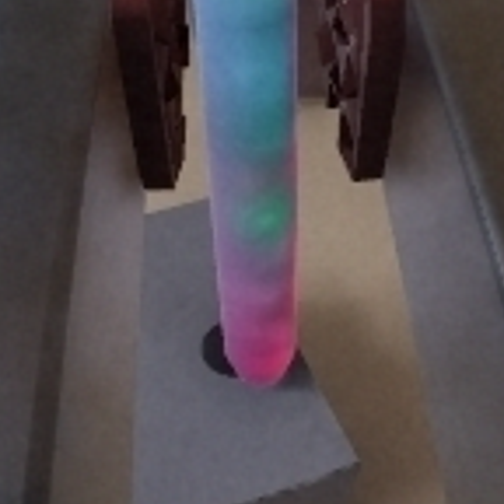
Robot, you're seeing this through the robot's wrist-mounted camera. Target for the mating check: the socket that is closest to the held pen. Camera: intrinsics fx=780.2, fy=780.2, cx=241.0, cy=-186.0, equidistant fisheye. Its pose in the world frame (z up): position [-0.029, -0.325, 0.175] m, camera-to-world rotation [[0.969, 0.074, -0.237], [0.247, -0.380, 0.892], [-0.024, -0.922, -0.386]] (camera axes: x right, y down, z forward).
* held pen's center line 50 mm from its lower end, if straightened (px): (257, 177)
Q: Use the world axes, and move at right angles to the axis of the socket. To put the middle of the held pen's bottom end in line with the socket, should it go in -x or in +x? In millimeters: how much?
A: -x, 5.2 mm
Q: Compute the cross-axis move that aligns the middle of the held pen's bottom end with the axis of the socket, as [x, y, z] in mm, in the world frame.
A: [-5.2, 4.0, 0.0]
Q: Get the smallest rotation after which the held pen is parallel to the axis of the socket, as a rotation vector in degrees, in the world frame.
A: [5, 2, 0]
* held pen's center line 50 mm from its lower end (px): (251, 151)
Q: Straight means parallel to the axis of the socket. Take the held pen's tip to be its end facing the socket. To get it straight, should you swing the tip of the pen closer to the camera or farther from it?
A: farther
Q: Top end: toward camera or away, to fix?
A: toward
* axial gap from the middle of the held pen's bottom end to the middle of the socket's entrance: 2.7 mm
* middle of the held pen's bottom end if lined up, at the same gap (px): (235, 340)
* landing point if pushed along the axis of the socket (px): (261, 373)
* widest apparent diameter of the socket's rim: 70 px
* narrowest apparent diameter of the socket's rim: 57 px
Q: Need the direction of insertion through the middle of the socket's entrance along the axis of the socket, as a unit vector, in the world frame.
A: [0.00, 0.00, -1.00]
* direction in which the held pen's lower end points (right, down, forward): [0.04, 0.95, 0.30]
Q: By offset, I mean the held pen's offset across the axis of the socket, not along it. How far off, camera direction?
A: 5.3 mm too close to the camera.
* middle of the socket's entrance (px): (236, 347)
